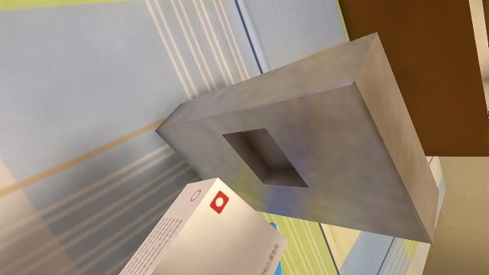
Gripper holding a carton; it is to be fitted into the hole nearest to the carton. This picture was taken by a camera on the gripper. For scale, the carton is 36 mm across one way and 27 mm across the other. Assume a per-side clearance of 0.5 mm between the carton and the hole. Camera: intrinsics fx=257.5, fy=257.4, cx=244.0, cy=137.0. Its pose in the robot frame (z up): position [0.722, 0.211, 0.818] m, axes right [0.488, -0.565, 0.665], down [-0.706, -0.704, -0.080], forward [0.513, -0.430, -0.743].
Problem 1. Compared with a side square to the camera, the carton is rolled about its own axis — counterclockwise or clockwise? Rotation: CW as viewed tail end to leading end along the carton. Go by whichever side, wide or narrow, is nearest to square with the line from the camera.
clockwise
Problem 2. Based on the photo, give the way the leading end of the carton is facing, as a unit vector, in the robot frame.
[1.00, -0.01, -0.01]
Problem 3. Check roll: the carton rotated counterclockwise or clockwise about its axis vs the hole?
counterclockwise
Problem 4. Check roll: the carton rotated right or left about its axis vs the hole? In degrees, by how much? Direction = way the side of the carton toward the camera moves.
12 deg left
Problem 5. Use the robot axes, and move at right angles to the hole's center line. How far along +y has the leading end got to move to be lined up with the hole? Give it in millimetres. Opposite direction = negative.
-3.0
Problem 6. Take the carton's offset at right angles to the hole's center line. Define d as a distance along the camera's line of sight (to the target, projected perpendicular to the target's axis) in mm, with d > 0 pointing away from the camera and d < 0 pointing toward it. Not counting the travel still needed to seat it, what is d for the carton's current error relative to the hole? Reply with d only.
-5.2
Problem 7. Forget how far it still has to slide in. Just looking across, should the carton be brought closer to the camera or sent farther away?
farther away
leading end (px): x=235, y=210
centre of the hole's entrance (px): x=264, y=160
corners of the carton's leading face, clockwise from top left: x=187, y=183, x=218, y=176, x=289, y=240, x=247, y=234
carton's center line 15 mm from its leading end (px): x=213, y=246
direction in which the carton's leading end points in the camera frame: [0.49, -0.70, 0.52]
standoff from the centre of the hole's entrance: 27.9 mm
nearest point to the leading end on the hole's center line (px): x=233, y=213
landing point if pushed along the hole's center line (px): x=267, y=155
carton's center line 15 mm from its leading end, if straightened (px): x=213, y=246
